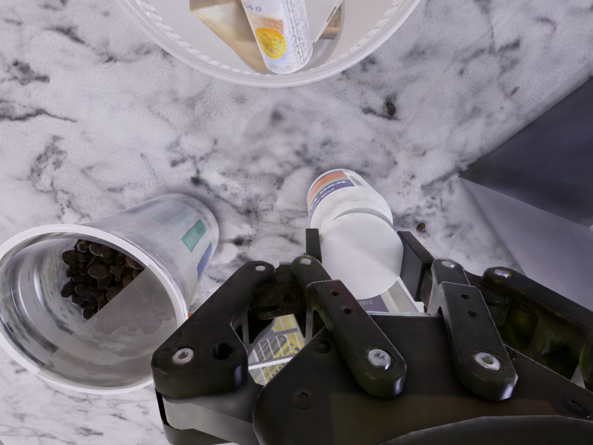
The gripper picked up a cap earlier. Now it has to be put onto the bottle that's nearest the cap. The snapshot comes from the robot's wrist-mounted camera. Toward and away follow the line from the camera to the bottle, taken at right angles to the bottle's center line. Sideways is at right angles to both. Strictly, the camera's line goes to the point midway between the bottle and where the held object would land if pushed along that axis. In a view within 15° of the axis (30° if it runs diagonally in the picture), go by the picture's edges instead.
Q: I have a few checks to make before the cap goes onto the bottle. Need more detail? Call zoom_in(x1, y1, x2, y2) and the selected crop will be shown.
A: zoom_in(290, 200, 420, 330)
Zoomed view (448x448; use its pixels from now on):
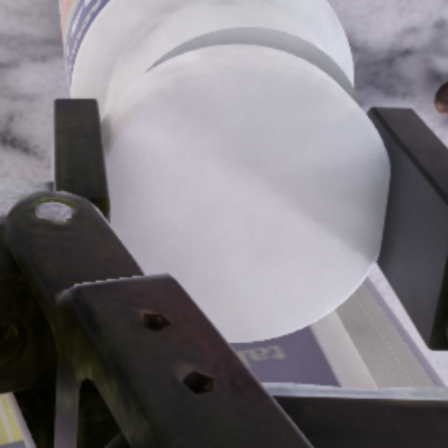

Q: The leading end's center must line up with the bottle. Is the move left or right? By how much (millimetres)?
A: 4 mm right

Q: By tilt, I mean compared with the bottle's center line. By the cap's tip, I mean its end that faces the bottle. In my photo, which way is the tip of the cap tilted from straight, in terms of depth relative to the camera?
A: Away from the camera

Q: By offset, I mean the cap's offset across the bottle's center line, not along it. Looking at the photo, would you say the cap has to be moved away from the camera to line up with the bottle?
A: No

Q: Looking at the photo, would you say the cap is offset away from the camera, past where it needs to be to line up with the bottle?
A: Yes

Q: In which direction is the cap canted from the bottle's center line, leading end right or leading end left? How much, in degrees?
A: 0 degrees

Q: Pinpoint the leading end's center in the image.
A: [228, 182]

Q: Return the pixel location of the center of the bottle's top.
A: [238, 147]

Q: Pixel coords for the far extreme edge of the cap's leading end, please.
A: [283, 299]

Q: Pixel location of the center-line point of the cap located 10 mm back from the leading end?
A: [239, 208]

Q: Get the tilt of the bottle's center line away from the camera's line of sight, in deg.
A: 26

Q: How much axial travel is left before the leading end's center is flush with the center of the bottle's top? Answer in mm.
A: 2 mm

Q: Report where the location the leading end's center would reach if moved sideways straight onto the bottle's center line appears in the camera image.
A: [241, 152]

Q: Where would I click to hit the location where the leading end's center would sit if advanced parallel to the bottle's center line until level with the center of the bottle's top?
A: [226, 176]
